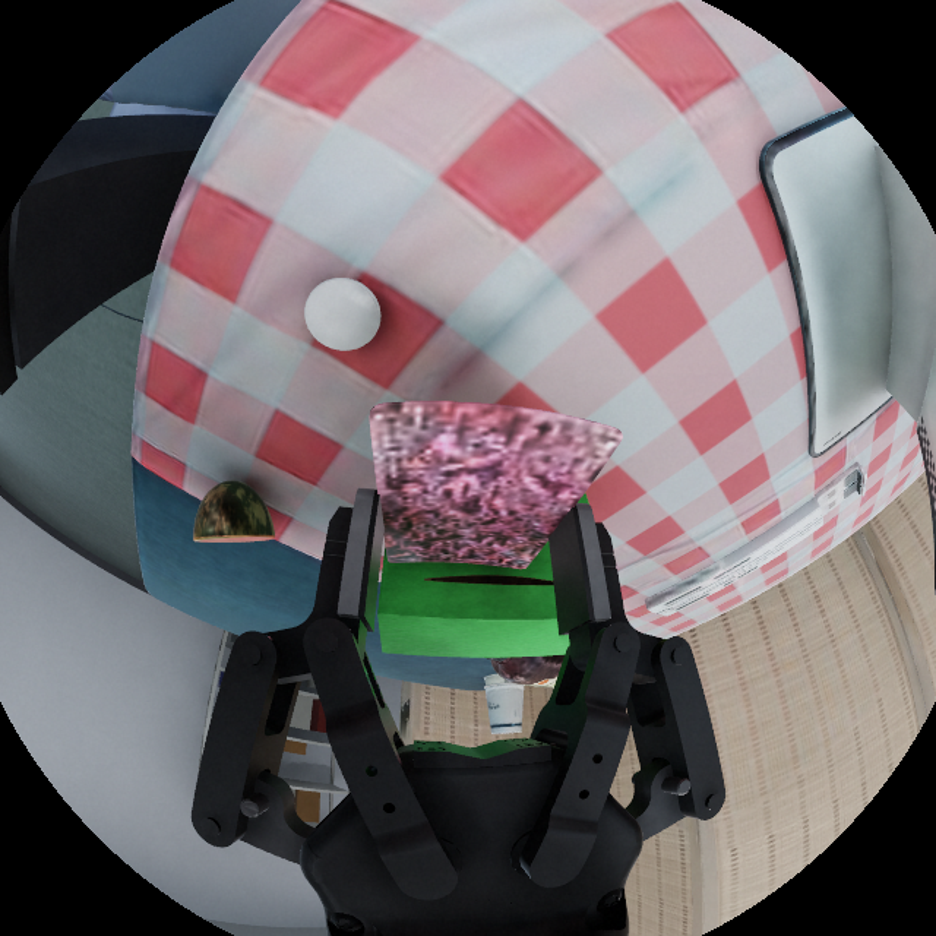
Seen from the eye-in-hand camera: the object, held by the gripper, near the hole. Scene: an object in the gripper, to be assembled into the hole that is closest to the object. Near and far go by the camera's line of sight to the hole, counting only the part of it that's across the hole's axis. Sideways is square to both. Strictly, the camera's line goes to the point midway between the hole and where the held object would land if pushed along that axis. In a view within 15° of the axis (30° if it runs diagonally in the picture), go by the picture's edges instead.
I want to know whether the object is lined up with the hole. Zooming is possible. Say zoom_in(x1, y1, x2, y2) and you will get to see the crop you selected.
zoom_in(260, 220, 680, 640)
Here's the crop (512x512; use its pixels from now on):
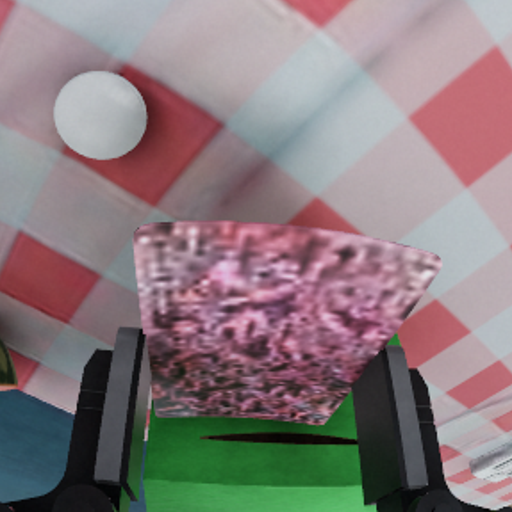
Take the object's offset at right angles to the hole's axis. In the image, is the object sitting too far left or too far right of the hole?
Left
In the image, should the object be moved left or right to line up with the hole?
Right
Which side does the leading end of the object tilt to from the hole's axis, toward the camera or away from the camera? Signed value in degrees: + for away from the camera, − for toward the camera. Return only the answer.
8
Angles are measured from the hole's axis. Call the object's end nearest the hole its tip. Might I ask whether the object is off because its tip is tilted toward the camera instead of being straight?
No
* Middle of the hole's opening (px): [292, 438]
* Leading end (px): [240, 419]
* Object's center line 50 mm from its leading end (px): [264, 345]
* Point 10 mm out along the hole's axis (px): [300, 424]
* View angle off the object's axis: 22°
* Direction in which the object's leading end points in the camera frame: [-0.14, 0.59, 0.80]
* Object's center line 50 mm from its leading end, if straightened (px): [271, 323]
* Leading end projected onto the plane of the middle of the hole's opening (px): [239, 423]
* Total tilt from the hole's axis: 8°
